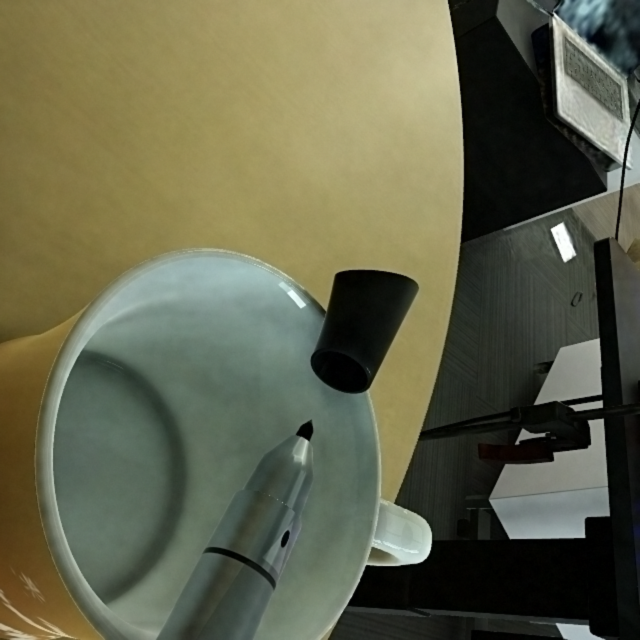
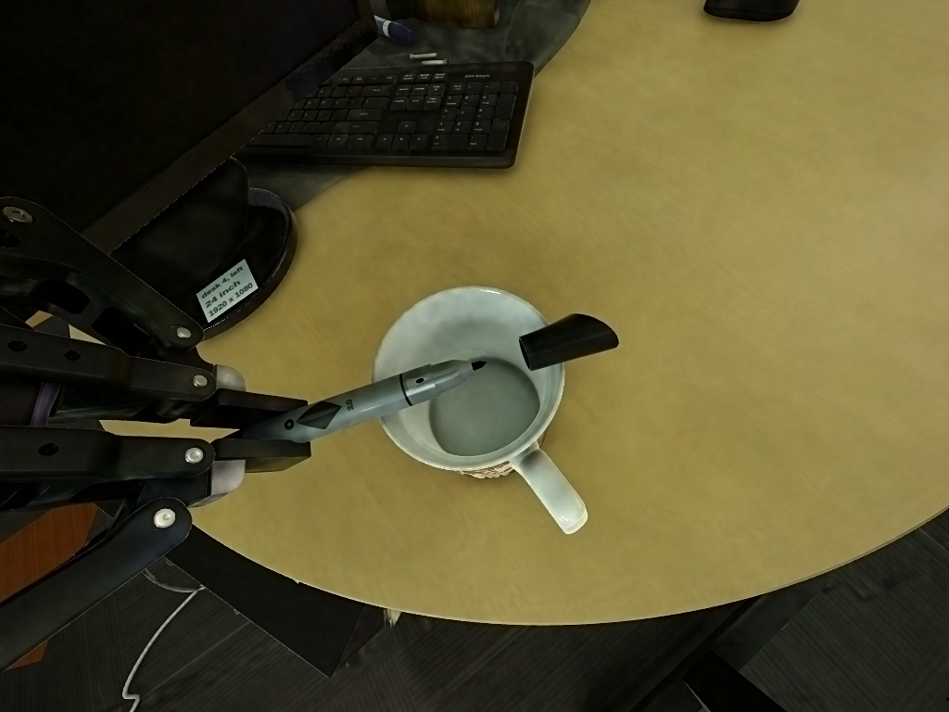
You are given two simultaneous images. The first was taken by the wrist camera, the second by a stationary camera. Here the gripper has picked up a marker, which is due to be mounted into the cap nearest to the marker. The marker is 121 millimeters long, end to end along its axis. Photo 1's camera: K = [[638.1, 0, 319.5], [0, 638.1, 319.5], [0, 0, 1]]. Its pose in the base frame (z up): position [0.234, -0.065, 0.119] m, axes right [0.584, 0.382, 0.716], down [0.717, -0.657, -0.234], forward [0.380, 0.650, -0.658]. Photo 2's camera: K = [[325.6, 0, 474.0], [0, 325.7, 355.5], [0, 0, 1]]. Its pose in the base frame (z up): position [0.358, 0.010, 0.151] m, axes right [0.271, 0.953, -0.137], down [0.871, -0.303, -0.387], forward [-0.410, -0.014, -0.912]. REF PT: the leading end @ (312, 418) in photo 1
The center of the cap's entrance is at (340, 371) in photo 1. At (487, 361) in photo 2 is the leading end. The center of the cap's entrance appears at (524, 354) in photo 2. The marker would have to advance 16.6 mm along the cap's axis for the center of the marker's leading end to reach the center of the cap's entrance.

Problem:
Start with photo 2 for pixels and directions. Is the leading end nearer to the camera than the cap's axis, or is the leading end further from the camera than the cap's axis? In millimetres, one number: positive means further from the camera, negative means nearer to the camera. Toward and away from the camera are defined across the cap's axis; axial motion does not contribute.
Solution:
0
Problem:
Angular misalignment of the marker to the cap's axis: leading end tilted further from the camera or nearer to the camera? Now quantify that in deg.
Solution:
1° further
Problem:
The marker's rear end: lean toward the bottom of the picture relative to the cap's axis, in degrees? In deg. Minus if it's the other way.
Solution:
1
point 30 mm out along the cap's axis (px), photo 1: (288, 472)
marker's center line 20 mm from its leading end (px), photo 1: (275, 494)
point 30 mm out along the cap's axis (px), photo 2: (459, 375)
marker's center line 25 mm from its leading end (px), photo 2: (433, 380)
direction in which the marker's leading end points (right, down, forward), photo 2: [0.95, -0.32, 0.00]
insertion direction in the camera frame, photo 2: [0.95, -0.31, -0.02]
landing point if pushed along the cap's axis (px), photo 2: (523, 350)
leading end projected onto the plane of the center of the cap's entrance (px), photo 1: (339, 366)
